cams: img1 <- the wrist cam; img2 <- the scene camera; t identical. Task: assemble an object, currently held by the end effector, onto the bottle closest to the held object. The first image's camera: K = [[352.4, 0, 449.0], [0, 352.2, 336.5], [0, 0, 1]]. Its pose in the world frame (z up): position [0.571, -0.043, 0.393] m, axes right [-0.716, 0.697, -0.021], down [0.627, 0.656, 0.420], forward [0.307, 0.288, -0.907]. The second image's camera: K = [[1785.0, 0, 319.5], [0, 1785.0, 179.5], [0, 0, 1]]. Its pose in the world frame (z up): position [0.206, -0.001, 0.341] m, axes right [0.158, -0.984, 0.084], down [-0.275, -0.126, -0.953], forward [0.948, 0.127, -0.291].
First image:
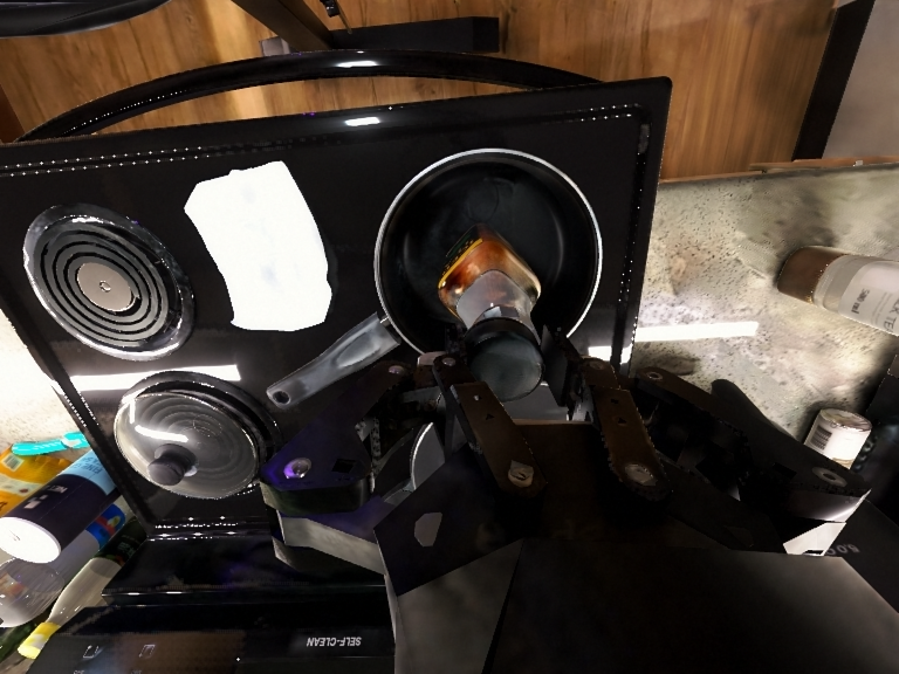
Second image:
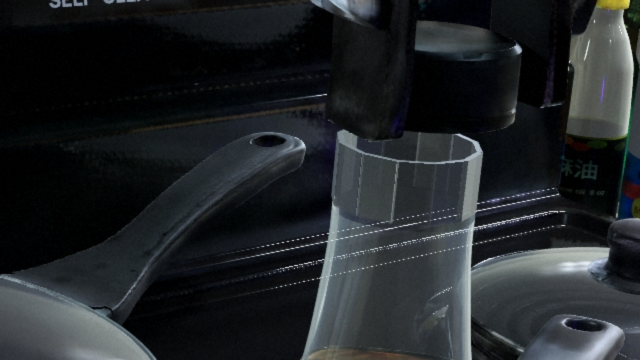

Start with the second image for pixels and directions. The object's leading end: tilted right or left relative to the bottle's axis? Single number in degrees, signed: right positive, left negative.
+1

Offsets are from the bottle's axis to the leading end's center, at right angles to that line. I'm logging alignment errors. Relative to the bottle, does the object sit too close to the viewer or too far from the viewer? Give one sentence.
It sits too far from the viewer.

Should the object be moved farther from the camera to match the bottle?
No
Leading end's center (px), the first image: (499, 351)
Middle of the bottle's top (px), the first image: (506, 346)
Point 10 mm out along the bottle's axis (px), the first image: (509, 355)
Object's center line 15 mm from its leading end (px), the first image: (502, 366)
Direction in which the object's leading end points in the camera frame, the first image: [0.01, -0.43, 0.90]
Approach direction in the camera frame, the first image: [0.02, -0.42, 0.91]
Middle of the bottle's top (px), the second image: (409, 142)
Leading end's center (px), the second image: (428, 117)
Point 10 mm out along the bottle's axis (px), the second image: (414, 101)
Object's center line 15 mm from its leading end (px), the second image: (434, 54)
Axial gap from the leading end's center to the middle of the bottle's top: 5.9 mm
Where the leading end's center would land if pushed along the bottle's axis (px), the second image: (425, 141)
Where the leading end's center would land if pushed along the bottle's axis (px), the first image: (497, 345)
